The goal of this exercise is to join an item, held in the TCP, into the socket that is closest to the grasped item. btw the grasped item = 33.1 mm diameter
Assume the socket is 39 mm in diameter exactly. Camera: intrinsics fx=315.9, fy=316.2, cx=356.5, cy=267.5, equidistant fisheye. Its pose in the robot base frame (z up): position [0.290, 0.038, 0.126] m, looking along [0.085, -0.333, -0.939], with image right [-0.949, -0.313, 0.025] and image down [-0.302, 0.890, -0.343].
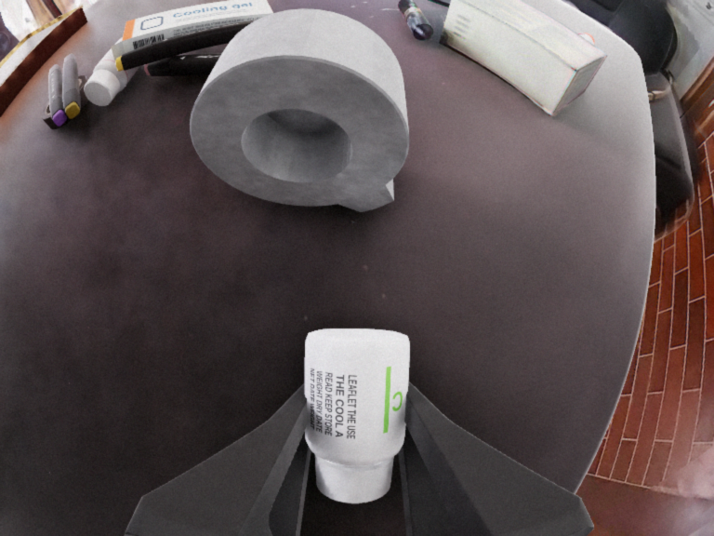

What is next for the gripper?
Swing the item's rear end 2.0° to the left and 14.3° toward the viewer, pivoting on its leading end. Move the item 25.1 mm to the left and 14.2 mm toward the viewer. Then slide it straight in.

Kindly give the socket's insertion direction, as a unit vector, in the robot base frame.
[0.28, -0.96, 0.00]

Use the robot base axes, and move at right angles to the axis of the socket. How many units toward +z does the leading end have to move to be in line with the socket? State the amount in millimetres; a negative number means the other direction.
16.7

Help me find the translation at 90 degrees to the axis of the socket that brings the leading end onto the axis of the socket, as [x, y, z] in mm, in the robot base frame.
[22.6, 6.6, 16.7]

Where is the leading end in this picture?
[357, 332]

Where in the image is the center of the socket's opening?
[296, 150]

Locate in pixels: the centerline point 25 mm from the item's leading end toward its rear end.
[355, 407]

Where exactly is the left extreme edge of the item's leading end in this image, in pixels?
[307, 331]

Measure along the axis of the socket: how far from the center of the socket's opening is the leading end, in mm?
57.8 mm

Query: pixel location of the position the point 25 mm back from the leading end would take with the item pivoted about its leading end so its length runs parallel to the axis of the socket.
[355, 411]

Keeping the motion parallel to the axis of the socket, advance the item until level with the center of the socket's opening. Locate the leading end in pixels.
[362, 179]
